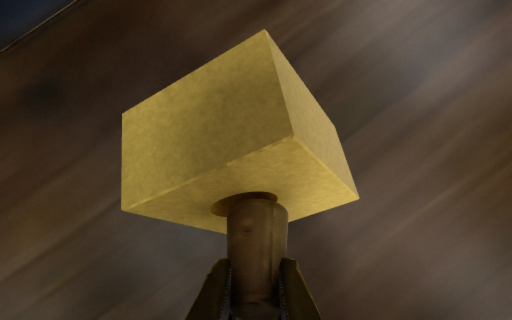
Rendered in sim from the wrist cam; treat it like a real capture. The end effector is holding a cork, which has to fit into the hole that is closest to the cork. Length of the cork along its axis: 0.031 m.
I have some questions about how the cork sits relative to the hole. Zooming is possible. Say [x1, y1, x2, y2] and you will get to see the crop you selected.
[160, 120, 360, 320]
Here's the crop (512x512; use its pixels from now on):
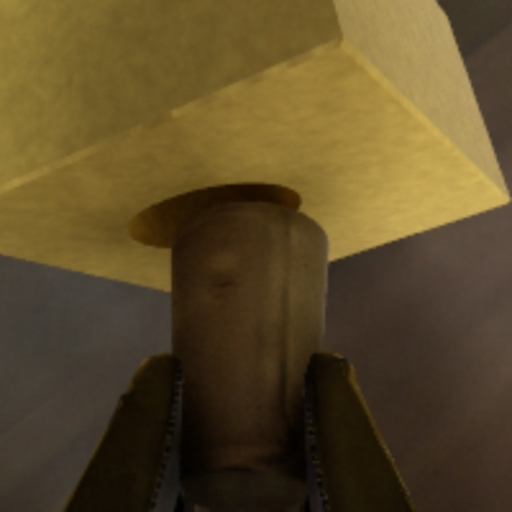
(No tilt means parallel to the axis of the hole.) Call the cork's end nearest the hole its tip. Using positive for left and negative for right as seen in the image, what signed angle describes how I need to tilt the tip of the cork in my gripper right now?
10.7°
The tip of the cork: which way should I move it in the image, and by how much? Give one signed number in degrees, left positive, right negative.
10.7°
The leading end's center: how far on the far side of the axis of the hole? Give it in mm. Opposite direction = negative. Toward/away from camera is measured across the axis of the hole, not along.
0
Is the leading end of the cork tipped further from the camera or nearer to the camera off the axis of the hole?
further
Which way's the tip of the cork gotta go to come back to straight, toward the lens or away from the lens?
Toward
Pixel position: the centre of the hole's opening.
(215, 218)
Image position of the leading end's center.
(250, 244)
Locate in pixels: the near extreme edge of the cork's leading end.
(247, 199)
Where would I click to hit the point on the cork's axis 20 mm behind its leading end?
(246, 393)
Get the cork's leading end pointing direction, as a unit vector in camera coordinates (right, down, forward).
[0.02, -0.75, 0.66]
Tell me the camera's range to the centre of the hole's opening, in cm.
11.1 cm
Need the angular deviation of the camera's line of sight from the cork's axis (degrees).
58.3 degrees
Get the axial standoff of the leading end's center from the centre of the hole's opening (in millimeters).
4 mm
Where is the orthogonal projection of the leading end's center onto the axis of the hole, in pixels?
(220, 249)
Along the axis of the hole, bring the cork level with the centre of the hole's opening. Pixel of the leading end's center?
(244, 213)
